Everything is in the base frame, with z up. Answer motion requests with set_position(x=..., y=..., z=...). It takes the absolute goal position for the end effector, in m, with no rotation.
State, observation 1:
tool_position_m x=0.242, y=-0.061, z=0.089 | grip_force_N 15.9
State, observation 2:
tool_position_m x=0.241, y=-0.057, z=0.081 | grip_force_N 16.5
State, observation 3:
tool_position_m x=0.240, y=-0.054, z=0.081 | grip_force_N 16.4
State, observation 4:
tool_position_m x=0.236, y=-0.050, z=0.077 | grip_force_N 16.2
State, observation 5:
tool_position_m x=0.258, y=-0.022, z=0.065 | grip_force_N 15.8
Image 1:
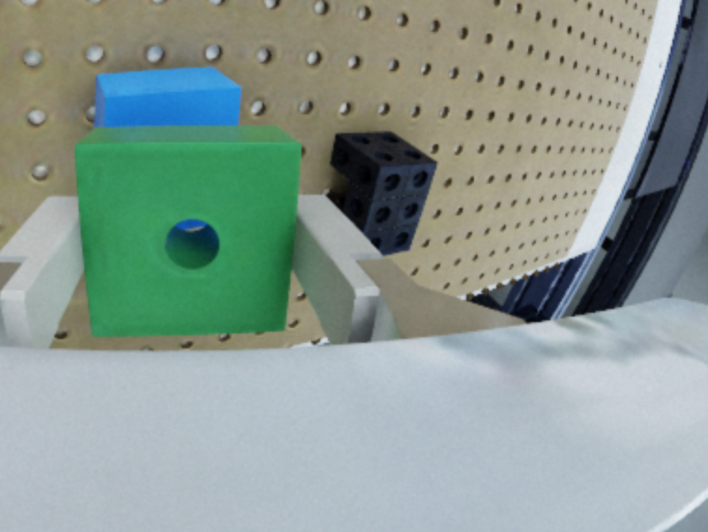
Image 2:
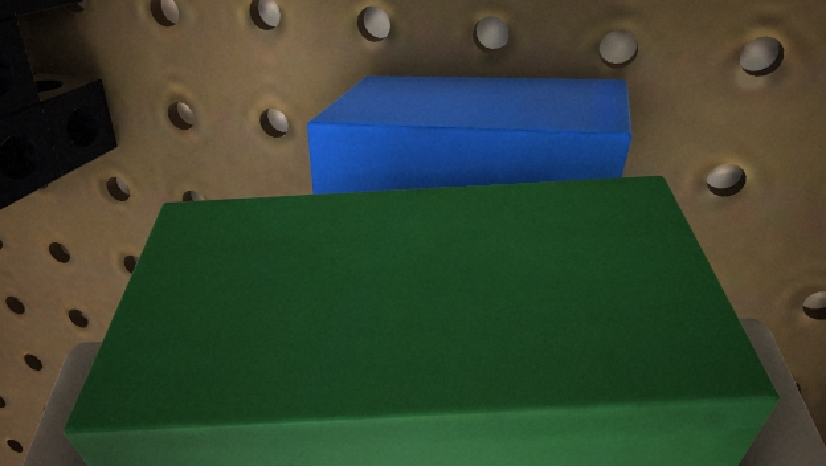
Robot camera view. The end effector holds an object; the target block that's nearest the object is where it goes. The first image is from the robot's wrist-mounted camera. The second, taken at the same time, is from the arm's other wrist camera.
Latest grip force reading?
15.8 N

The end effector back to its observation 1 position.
set_position(x=0.242, y=-0.061, z=0.089)
